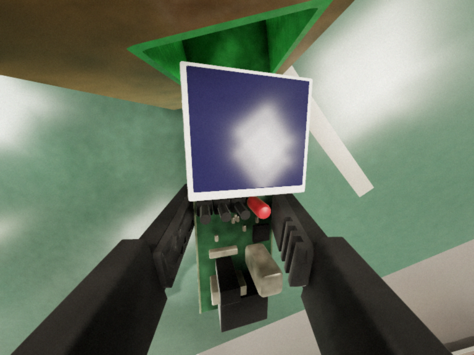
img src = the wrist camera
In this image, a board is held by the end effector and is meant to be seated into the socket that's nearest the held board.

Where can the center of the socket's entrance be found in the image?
(230, 67)
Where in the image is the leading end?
(235, 99)
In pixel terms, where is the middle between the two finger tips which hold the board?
(234, 198)
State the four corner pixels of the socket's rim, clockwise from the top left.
(140, 50), (320, 6), (270, 74), (195, 91)
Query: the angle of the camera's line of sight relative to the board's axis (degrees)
71
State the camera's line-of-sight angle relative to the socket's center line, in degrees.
74
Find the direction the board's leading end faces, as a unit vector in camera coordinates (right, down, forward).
[-0.01, -0.99, -0.16]
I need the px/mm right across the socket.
2.9
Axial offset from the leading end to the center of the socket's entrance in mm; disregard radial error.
10.0 mm
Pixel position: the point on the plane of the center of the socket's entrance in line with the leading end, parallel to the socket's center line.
(229, 67)
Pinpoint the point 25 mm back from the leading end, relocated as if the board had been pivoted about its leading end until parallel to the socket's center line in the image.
(246, 162)
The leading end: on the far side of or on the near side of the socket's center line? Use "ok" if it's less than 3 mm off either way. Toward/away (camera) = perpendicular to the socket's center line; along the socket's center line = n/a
ok
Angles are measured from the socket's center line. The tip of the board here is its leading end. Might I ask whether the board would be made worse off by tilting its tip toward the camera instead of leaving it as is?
No
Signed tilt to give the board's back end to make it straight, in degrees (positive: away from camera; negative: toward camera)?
+12°
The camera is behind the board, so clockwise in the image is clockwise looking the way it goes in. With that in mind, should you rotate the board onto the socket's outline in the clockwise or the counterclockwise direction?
Rotate it in the counterclockwise direction.
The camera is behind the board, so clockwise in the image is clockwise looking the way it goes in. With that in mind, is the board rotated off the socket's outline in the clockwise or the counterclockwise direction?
It's rotated off in the clockwise direction.
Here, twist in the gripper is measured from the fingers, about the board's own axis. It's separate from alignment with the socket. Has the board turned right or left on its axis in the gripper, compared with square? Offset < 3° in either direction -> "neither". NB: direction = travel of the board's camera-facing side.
right
